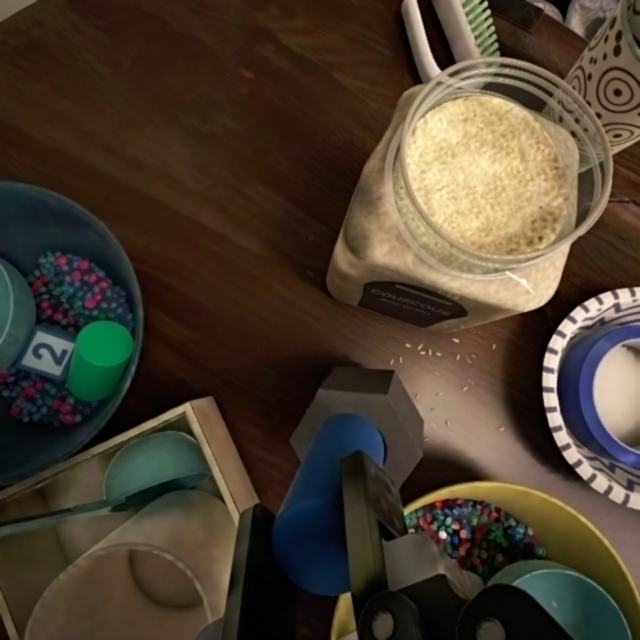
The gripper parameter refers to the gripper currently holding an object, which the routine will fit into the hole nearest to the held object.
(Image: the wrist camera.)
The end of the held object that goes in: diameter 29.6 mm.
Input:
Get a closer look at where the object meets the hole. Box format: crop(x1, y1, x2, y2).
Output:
crop(180, 250, 550, 620)
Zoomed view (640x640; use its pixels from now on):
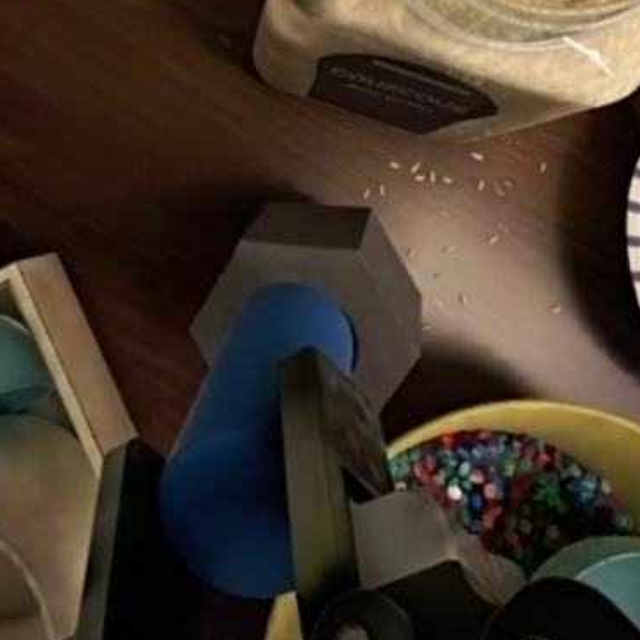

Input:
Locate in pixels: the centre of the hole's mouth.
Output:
[298, 343]

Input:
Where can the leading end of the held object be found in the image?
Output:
[291, 338]

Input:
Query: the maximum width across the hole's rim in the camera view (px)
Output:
122 px

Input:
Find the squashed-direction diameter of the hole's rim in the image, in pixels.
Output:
106 px

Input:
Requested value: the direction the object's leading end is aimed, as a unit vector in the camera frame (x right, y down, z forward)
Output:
[0.20, -0.18, 0.96]

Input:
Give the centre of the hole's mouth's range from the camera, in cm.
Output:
20.9 cm

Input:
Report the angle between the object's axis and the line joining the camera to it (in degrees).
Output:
28.9°

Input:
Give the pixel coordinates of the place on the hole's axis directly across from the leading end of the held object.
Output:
[275, 400]

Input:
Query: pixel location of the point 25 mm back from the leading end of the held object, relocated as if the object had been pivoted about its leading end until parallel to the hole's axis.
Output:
[268, 394]

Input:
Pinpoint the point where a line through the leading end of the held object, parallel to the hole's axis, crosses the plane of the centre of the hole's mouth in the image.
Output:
[311, 289]

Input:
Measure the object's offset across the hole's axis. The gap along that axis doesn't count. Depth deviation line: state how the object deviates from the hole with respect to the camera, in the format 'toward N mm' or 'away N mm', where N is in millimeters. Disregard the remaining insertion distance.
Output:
toward 17.3 mm
